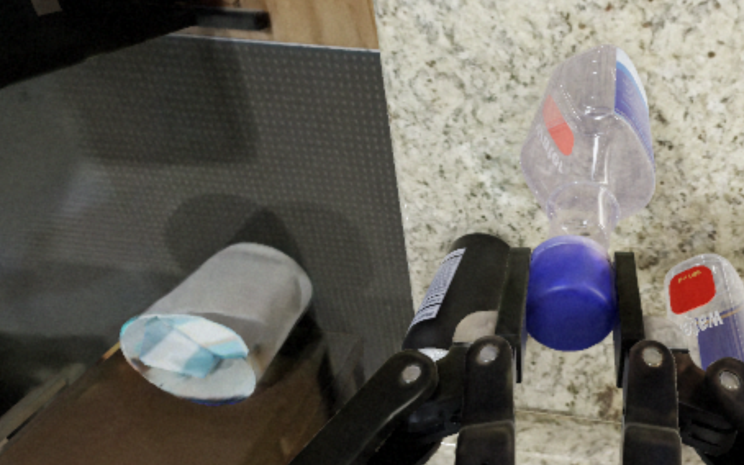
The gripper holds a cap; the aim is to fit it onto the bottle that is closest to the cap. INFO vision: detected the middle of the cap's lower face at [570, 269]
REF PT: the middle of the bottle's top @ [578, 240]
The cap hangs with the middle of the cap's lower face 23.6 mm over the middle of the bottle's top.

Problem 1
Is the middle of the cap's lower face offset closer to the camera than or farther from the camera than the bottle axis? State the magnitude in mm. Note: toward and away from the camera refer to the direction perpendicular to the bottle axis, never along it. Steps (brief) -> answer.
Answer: Leading end at [570, 269], bottle at [578, 240]
Gap along the axis ≈ 23.6 mm
Pushed straight on, it lands at [576, 227]
Its miss has a component of 12.9 px closer to the camera
Scale that way ≈ 1.98 px/mm
Offset = 12.9 / 1.98 = 6.5 mm
=> closer, 6.5 mm
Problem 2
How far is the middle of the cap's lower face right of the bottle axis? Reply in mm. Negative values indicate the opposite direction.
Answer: -1.9
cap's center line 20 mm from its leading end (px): [569, 313]
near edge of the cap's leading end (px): [574, 234]
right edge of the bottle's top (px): [610, 245]
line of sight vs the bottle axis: 40 deg
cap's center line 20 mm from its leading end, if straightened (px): [563, 314]
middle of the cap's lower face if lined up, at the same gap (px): [573, 283]
